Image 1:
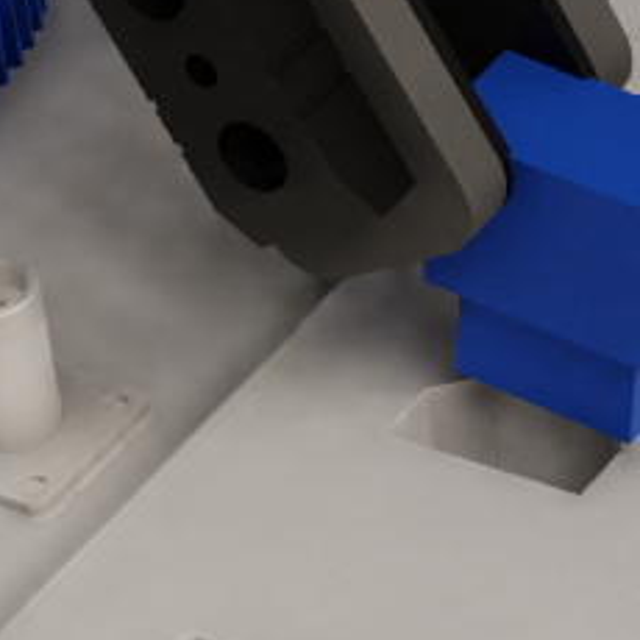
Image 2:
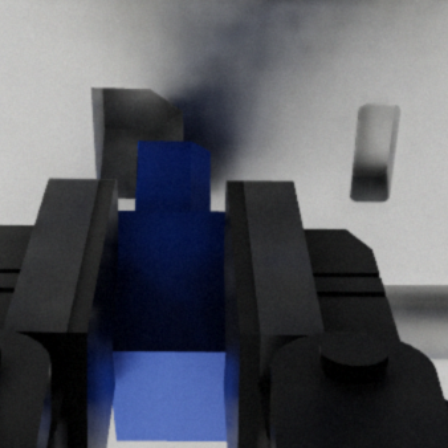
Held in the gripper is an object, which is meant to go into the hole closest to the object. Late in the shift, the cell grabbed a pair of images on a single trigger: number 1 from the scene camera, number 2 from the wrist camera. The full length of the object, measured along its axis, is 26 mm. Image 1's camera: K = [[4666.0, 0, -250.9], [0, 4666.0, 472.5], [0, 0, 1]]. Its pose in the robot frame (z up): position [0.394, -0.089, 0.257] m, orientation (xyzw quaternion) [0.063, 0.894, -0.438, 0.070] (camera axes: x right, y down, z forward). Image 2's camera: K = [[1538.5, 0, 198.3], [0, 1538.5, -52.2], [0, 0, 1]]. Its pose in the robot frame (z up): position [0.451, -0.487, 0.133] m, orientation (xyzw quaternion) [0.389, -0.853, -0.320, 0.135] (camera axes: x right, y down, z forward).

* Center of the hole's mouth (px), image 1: (512, 427)
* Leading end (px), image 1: (566, 380)
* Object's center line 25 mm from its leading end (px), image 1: (583, 142)
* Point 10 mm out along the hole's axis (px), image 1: (503, 331)
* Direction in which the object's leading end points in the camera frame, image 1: [0.06, 0.73, 0.68]
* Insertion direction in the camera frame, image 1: [0.18, 0.77, 0.61]
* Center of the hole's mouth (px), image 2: (138, 146)
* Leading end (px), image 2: (175, 181)
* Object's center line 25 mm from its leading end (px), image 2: (170, 387)
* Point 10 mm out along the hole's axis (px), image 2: (134, 214)
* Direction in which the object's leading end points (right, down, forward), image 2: [0.01, -0.75, 0.66]
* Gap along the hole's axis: 2.9 mm
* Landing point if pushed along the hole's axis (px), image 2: (176, 162)
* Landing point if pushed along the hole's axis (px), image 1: (568, 407)

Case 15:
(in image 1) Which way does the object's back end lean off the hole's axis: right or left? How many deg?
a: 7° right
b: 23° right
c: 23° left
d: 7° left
a

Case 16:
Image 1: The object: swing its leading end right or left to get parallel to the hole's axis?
Right

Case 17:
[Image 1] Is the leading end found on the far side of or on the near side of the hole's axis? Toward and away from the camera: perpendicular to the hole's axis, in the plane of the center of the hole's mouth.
Far side

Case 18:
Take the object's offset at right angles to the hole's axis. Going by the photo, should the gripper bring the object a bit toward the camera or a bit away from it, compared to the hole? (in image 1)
A bit toward the camera, 2.0 mm.

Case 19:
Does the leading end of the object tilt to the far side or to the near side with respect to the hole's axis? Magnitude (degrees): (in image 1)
Far side, 4°

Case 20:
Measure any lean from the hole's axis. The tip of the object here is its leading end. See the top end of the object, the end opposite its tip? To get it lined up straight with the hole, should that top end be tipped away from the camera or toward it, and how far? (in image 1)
Away from the camera, 4 degrees.

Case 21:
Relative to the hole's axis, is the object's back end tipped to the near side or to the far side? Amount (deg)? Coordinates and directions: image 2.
Far side, 8°
